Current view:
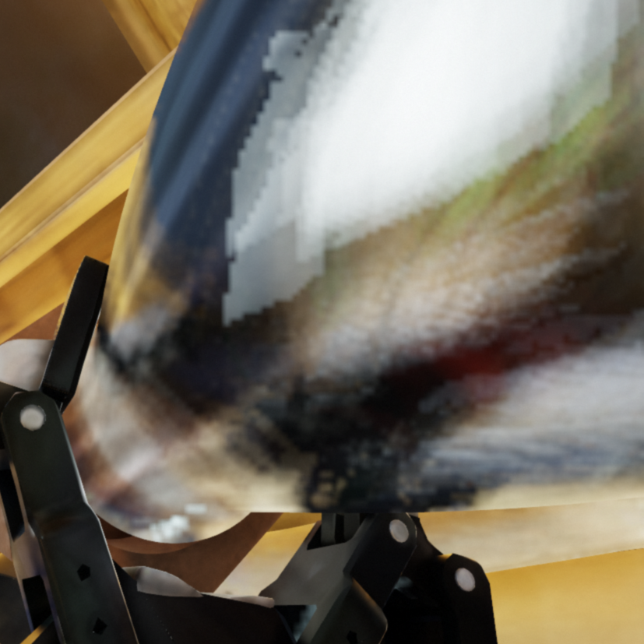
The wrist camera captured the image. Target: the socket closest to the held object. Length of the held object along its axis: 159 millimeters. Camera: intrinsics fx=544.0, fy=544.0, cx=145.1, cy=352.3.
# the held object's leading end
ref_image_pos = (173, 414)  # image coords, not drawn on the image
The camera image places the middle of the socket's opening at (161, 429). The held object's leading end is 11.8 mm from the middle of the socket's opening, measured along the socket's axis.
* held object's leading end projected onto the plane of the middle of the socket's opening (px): (157, 417)

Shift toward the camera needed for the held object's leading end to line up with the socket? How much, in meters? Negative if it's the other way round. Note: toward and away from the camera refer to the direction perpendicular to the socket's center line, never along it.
-0.001

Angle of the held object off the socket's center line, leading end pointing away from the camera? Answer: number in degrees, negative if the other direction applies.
5

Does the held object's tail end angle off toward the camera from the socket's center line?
yes

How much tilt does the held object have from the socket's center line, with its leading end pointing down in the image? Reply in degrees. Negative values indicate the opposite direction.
12

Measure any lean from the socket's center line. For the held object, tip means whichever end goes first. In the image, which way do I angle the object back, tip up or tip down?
Tip up
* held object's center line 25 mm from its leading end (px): (204, 389)
